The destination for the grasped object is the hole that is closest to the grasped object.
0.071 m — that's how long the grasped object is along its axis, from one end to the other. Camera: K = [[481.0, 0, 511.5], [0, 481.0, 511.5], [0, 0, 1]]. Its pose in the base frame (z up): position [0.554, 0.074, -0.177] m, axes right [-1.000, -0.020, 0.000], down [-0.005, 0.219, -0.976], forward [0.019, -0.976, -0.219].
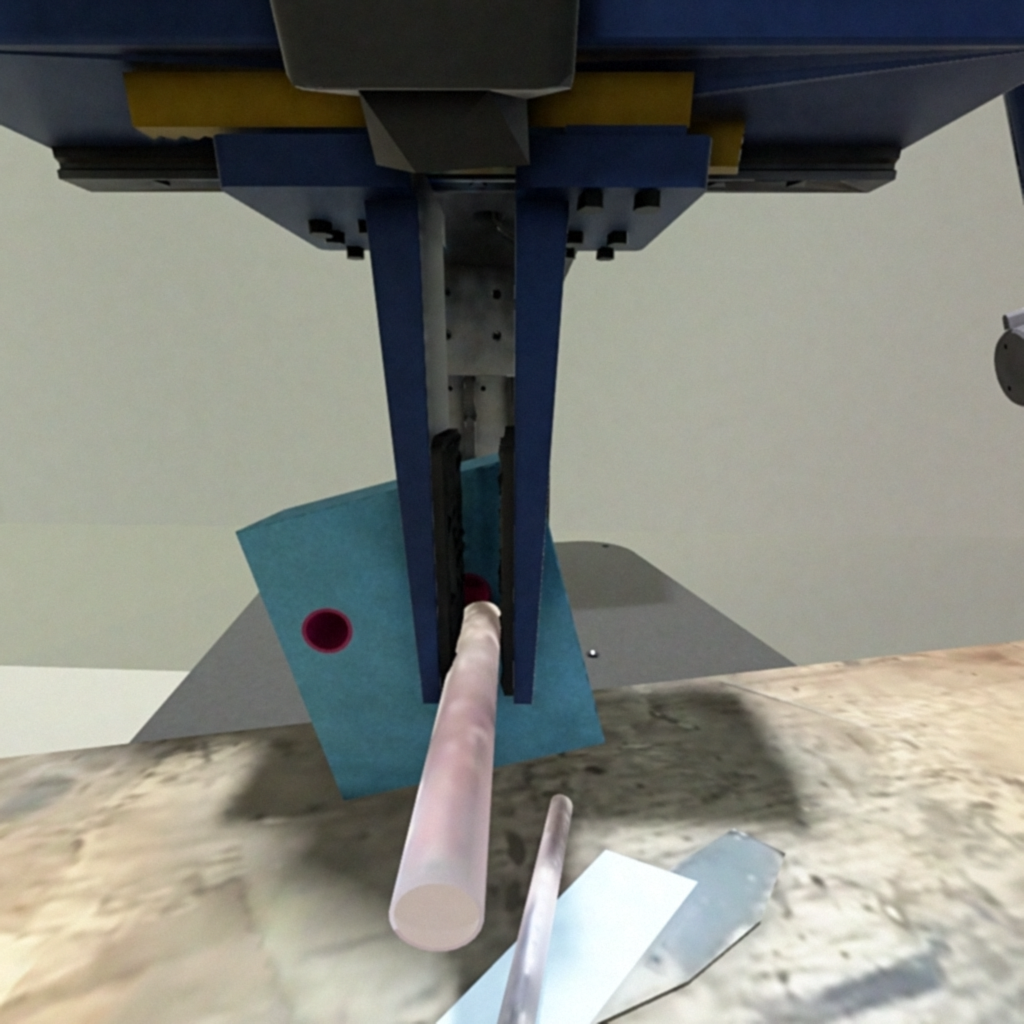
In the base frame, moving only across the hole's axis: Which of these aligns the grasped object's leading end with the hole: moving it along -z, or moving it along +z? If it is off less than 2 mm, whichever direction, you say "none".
+z

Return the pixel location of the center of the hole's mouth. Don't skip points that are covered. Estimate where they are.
[466, 596]

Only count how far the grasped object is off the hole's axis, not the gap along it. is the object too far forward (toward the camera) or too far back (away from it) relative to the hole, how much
too far back, 2.6 mm

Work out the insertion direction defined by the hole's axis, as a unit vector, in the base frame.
[0.01, -1.00, 0.00]

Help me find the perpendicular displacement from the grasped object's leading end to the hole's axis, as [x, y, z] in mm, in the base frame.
[4.3, 0.0, 3.6]

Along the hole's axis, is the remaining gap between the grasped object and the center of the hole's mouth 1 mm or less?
No

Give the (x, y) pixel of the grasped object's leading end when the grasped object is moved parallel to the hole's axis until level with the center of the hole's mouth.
[482, 609]

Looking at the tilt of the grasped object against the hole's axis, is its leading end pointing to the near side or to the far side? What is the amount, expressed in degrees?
1.1 degrees to the near side

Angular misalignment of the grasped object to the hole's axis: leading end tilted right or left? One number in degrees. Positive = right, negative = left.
-0.5

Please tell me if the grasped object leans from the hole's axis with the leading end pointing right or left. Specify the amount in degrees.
0.5 degrees left

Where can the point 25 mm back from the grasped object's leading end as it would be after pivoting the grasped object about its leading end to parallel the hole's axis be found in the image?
[471, 672]

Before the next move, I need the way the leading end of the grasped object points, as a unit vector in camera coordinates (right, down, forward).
[0.01, -0.24, 0.97]

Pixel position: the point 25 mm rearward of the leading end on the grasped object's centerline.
[472, 675]

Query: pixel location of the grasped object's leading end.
[480, 618]

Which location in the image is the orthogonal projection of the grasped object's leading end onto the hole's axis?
[463, 605]

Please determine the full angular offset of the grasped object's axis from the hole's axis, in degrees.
1.3
